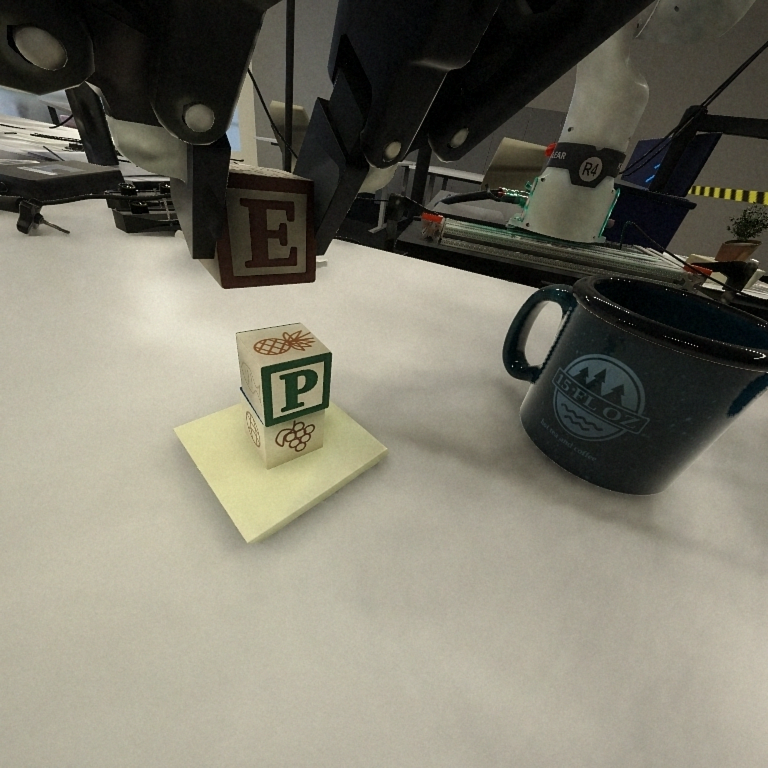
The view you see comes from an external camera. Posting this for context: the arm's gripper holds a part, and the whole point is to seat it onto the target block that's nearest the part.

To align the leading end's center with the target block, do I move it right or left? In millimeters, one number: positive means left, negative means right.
-8.4
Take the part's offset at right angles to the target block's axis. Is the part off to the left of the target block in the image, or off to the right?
It's off to the left.
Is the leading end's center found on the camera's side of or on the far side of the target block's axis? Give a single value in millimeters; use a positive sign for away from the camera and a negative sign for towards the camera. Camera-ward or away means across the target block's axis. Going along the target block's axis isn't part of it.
-6.1
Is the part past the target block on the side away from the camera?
No
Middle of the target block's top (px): x=283, y=342
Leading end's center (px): x=256, y=271
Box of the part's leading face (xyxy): [197, 257, 316, 290]
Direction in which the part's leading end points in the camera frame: [-0.14, 0.82, 0.55]
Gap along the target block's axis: 30.8 mm
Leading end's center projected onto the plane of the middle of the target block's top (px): x=261, y=350
